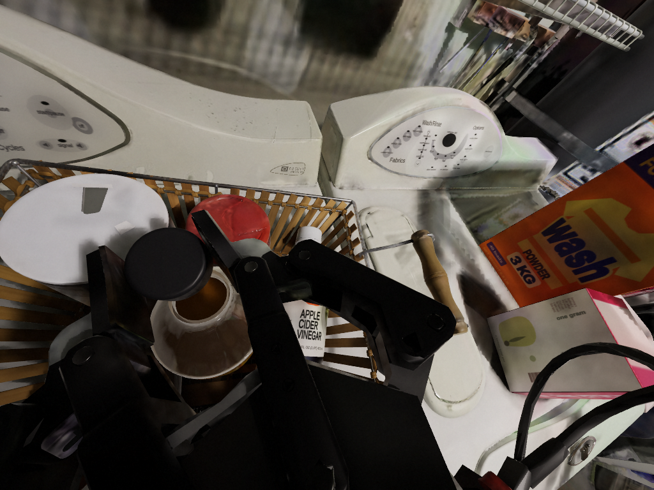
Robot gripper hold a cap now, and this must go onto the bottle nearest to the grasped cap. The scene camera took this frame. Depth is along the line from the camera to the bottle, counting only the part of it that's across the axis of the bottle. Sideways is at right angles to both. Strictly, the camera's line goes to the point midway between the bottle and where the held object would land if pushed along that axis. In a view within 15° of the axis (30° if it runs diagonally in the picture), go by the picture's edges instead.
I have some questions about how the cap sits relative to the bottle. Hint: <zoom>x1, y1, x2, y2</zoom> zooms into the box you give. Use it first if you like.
<zoom>100, 200, 270, 370</zoom>
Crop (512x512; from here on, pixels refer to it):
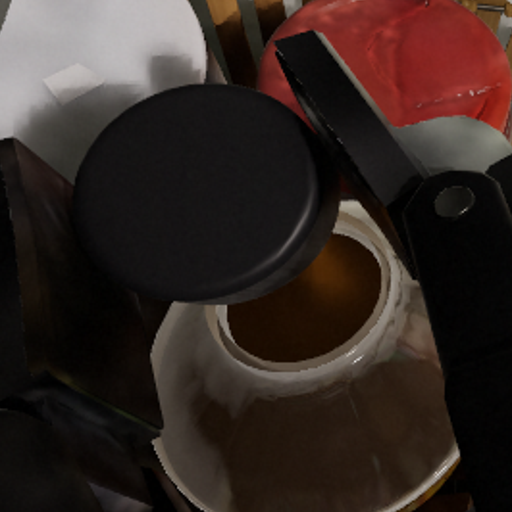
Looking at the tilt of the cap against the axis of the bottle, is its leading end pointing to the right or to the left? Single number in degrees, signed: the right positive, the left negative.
8
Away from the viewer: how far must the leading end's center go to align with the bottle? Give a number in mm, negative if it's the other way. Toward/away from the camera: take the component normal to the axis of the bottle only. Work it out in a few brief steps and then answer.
Leading end at (232, 201), bottle at (300, 284)
Gap along the axis ≈ 7.6 mm
Pushed straight on, it lands at (243, 221)
Its miss has a component of 81.1 px away from the viewer
Scale that way ≈ 5.91 px/mm
Offset = 81.1 / 5.91 = 13.7 mm
Answer: -13.7
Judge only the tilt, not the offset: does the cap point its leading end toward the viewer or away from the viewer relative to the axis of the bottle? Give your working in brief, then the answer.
Leading end at (232, 201)
10 mm back along its center line: (211, 189)
If it were straight, that would be at (216, 172)
The difference has a component of 13.0 px toward the viewer
At about 6.53 px/mm, that's 13.0 / 6.53 = 2.0 mm
Its tail end leans asin(2.0 / 10) = 12° that way, so its leading end points away from the viewer
Answer: Away
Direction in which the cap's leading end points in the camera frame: [-0.29, 0.25, 0.92]
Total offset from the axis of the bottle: 14.1 mm
